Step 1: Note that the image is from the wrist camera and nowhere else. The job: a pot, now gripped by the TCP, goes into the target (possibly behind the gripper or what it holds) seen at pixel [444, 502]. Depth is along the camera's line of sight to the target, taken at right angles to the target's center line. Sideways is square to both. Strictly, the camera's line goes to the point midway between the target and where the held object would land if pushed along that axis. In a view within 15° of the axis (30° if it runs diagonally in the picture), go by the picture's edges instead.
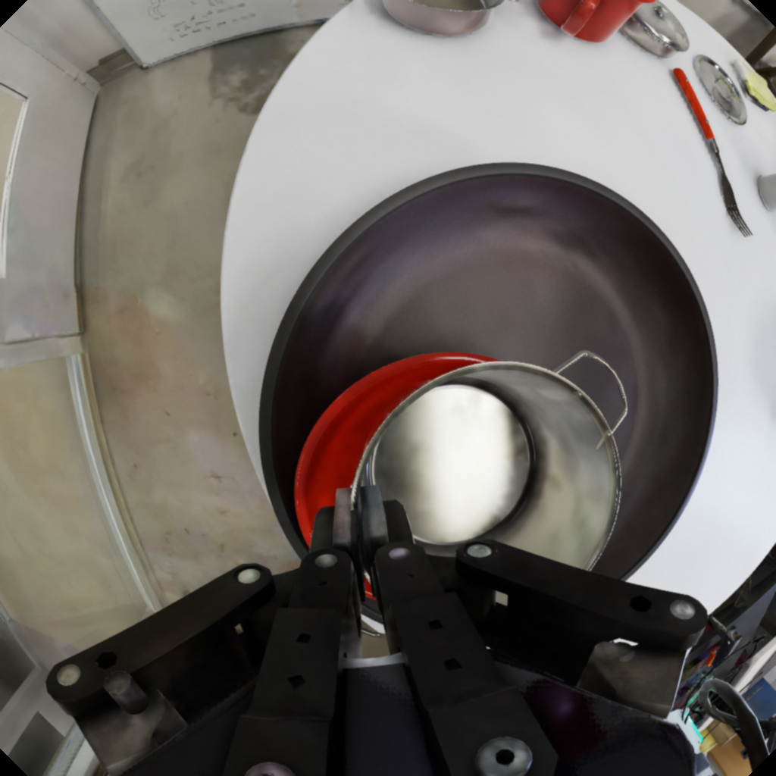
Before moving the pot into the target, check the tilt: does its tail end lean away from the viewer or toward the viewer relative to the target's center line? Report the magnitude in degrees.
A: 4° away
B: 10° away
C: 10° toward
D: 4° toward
C
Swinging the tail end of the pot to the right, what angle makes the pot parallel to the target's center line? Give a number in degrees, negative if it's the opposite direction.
-4
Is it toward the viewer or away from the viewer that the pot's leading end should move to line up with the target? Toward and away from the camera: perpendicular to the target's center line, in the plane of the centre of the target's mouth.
away
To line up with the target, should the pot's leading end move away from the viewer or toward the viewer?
away
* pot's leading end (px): (454,468)
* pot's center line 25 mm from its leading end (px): (467,480)
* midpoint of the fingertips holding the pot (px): (360,508)
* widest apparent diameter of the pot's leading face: 173 px
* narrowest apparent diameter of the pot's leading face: 163 px
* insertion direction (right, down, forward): [-0.05, -0.18, 0.98]
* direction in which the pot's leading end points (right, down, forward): [-0.04, 0.00, 1.00]
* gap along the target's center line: 11.7 mm
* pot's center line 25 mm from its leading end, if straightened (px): (467,491)
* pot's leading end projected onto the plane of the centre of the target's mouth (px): (449,459)
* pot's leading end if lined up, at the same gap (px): (448,513)
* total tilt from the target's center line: 11°
